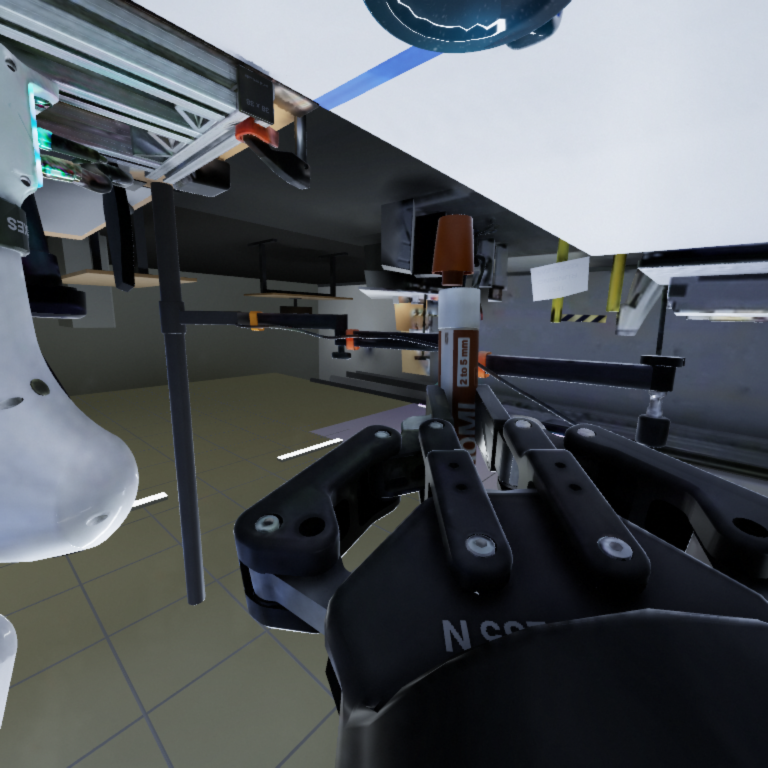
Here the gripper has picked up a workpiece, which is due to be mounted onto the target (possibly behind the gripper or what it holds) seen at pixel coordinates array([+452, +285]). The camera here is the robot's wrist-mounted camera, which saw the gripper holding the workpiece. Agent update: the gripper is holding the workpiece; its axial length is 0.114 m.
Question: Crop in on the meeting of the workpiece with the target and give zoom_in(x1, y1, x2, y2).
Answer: zoom_in(420, 250, 530, 360)
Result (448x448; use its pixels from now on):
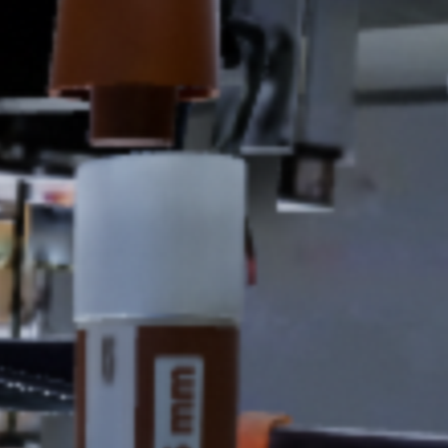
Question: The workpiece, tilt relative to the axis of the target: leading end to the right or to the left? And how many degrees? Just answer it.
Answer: 2 degrees left
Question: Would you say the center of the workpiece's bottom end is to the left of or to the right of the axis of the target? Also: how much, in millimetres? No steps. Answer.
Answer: 3.2 mm right
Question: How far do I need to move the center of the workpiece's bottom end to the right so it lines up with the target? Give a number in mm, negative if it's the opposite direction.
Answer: -3.2
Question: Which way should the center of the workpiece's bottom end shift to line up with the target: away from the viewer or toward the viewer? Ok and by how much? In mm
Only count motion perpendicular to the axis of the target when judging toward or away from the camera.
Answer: Unclear from this view: somewhere between 9.0 mm toward and 14.0 mm away. I'd look again from closer, or from another side.
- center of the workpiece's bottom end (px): (159, 165)
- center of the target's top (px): (131, 143)
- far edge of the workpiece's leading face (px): (158, 177)
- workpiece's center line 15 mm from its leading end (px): (157, 306)
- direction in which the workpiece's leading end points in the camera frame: [0.00, -1.00, -0.09]
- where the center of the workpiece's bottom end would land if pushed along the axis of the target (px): (161, 139)
